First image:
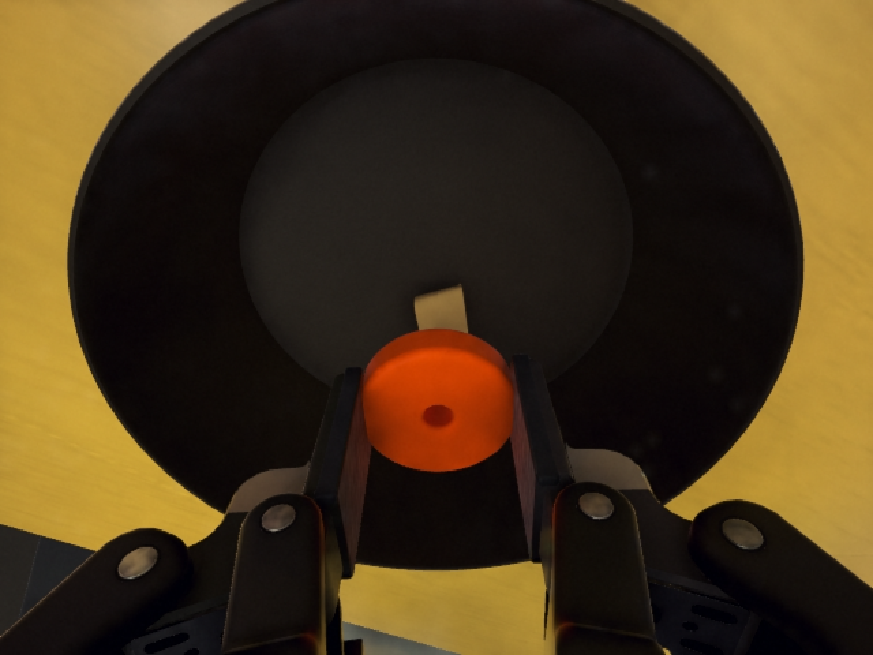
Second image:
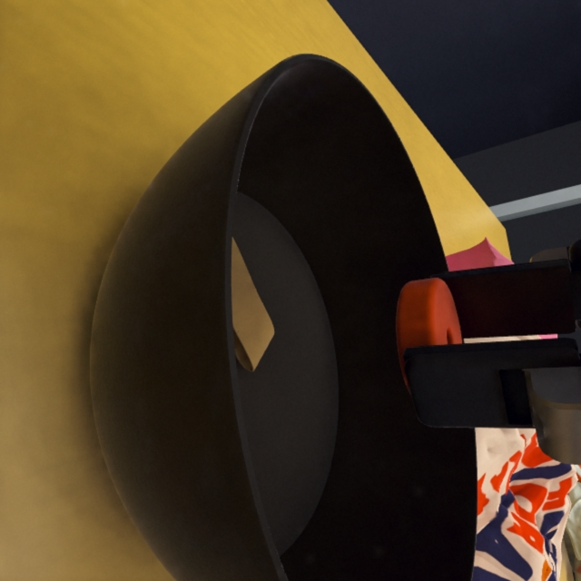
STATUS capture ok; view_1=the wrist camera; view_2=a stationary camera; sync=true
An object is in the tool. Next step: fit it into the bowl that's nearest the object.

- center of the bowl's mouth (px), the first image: (435, 380)
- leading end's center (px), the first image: (437, 389)
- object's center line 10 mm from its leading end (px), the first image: (438, 417)
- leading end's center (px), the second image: (414, 343)
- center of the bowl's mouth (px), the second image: (405, 345)
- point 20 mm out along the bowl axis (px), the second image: (475, 336)
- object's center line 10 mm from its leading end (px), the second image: (449, 340)
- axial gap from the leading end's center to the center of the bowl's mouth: 3 mm
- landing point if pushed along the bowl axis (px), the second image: (405, 344)
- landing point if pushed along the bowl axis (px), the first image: (437, 381)
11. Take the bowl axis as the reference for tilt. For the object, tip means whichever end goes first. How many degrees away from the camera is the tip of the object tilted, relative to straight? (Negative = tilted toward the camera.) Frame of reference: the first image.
3°
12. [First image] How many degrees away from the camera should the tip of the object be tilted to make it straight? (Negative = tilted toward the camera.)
-3°
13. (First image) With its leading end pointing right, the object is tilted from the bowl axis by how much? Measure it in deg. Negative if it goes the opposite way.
-1
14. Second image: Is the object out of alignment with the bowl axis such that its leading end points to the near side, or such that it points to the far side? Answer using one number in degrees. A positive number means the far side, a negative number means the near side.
-1
